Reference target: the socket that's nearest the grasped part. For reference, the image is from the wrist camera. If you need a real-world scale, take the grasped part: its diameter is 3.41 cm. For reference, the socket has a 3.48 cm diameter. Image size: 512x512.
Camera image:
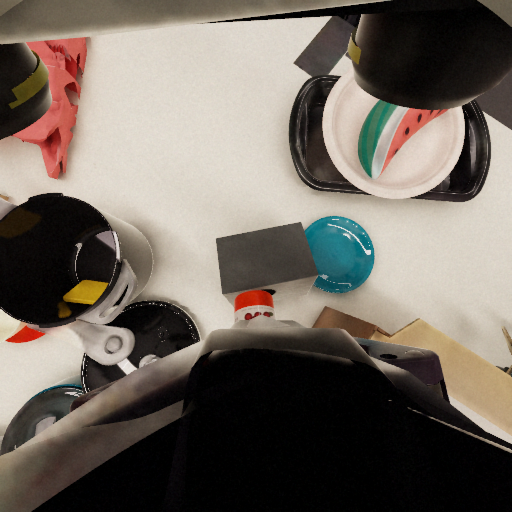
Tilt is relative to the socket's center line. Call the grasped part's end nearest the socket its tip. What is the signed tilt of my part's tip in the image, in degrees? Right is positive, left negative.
4°

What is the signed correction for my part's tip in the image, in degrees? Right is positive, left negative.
-4°

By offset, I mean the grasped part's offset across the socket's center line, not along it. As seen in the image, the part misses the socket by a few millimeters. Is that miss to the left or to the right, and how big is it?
To the left, 4.7 mm

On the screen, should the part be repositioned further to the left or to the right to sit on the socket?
It should be repositioned further to the right.

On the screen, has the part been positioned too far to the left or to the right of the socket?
It has been positioned too far to the left.

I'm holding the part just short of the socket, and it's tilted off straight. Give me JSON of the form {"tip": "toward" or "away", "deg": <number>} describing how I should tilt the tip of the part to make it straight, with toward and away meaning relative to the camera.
{"tip": "toward", "deg": 10}

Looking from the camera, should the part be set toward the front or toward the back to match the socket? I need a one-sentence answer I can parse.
It should be set toward the back.
